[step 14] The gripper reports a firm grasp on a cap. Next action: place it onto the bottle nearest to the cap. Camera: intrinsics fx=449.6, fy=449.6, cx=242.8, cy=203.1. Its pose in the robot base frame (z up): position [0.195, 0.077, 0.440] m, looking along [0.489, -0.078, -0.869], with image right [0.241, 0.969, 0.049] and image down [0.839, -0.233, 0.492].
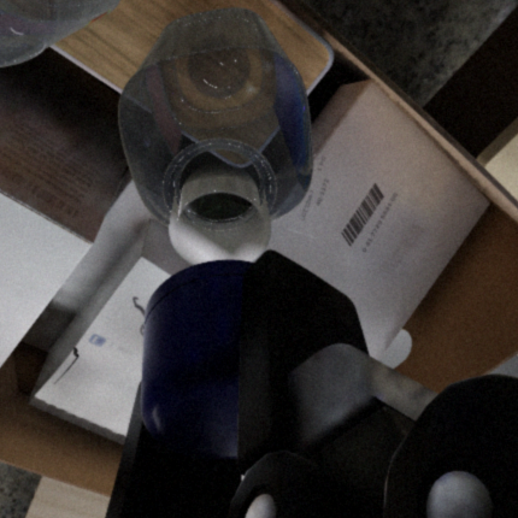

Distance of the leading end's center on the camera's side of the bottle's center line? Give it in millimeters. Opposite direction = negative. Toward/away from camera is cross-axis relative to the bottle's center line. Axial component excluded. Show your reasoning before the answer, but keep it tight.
Leading end at [221, 315], bottle at [220, 231]
Gap along the axis ≈ 24.9 mm
Pushed straight on, it lands at [220, 245]
Its miss has a component of 13.5 px away from the camera
Scale that way ≈ 3.35 px/mm
Offset = 13.5 / 3.35 = 4.0 mm
Answer: -4.0
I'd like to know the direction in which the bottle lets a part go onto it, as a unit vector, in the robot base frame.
[0.00, 0.00, -1.00]
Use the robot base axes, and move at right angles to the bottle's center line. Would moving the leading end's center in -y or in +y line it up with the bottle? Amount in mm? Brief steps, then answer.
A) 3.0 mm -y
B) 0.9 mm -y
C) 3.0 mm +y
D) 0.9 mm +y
Move right ≈ -0.1 mm, along [0.26, 0.97, 0.00]
Move away from the camera ≈ -4.0 mm, along [0.97, -0.26, 0.00]
y: -0.1 × 0.97 + -4.0 × -0.26 = 0.9 mm
Answer: D
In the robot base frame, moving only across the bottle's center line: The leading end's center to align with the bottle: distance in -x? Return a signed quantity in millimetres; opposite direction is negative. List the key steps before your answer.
Move right ≈ -0.1 mm, along [0.26, 0.97, 0.00]
Move away from the camera ≈ -4.0 mm, along [0.97, -0.26, 0.00]
x: -0.1 × 0.26 + -4.0 × 0.97 = -3.9 mm
Answer: 3.9
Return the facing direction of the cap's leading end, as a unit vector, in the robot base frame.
[-0.10, -0.06, -0.99]
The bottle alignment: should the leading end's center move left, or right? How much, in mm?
Left, 0.1 mm
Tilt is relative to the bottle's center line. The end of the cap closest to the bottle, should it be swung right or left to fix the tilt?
It should be swung right.
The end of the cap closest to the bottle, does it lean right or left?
It leans left.
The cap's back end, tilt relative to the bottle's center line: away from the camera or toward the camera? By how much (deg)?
Away, 5°
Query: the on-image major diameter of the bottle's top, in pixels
103 px
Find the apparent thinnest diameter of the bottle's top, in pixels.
86 px
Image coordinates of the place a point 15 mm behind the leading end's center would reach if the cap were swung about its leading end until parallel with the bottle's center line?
[222, 376]
